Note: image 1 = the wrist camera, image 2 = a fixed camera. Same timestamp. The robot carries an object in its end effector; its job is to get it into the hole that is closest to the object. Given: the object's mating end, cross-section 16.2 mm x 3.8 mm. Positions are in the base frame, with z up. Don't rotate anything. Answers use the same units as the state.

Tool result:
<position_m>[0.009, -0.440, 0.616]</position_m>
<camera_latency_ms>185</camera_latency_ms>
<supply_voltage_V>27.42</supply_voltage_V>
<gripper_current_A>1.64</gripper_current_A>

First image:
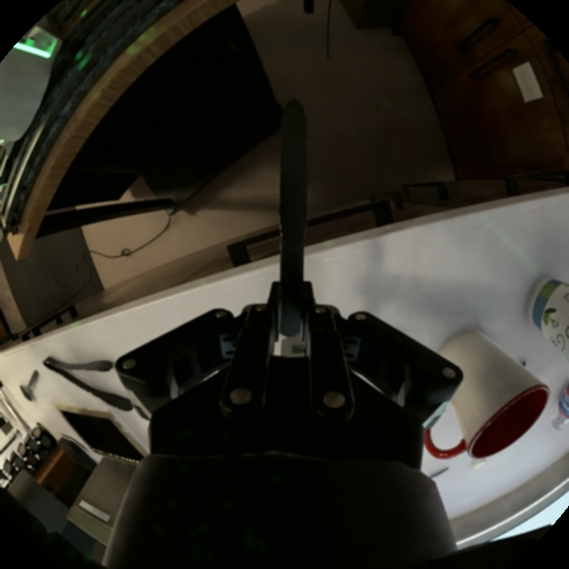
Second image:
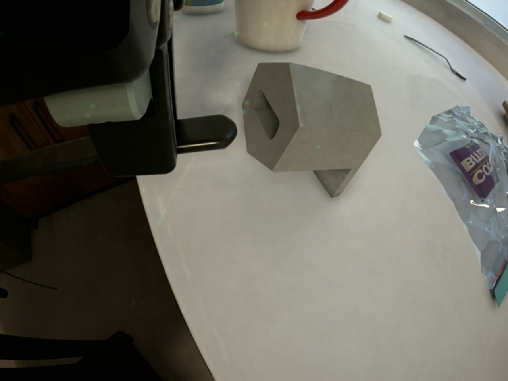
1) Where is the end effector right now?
[0.009, -0.440, 0.616]
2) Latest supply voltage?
27.42 V
